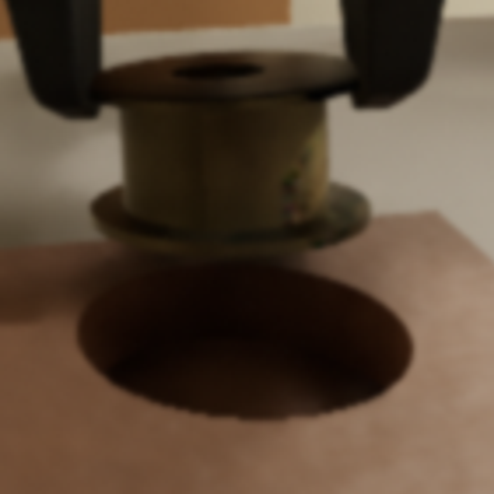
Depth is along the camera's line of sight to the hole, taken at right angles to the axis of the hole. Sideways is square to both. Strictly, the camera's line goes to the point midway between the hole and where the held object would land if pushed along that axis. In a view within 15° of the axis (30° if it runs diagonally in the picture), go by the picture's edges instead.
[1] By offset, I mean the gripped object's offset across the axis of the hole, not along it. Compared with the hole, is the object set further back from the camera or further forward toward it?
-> Further back

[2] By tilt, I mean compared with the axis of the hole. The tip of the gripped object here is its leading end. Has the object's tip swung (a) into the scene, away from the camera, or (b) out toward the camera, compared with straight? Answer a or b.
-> b

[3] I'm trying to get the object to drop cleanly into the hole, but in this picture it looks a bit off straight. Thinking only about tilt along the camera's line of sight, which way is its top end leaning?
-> Away from the camera
